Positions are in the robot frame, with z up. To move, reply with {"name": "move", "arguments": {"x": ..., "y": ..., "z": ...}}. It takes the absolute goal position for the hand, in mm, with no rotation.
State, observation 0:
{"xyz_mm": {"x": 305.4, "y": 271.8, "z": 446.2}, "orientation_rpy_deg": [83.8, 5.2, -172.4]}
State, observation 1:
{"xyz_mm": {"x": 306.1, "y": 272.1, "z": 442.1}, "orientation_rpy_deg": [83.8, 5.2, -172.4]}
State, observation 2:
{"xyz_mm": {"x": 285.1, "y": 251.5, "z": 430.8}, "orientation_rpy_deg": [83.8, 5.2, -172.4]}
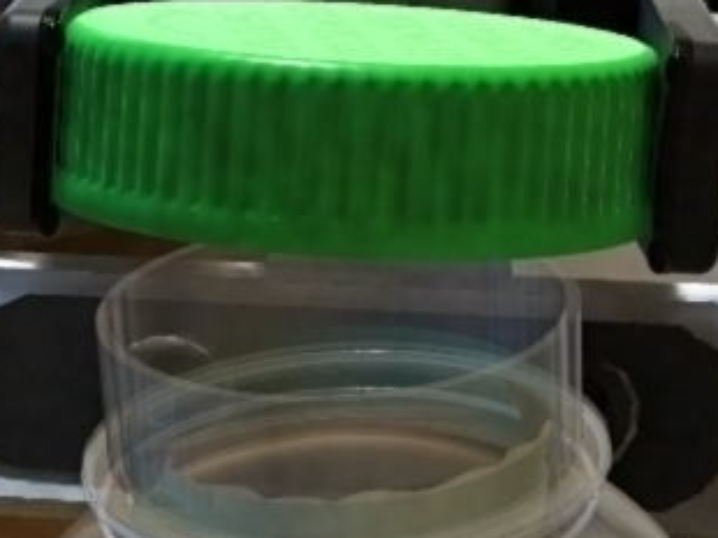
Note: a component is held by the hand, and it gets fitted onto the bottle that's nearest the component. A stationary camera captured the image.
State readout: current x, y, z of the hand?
{"x": 285.1, "y": 251.5, "z": 430.8}

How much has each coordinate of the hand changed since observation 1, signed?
{"x": -21.0, "y": -20.6, "z": -11.3}

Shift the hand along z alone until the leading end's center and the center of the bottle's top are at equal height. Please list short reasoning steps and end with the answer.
Now at {"x": 285.1, "y": 251.5, "z": 430.8}
Move by {"x": 0.0, "y": 0.0, "z": -13.9}
x: 285.1 + 0.0 = 285.1
y: 251.5 + 0.0 = 251.5
z: 430.8 - 13.9 = 416.9
=> {"name": "move", "arguments": {"x": 285.1, "y": 251.5, "z": 416.9}}
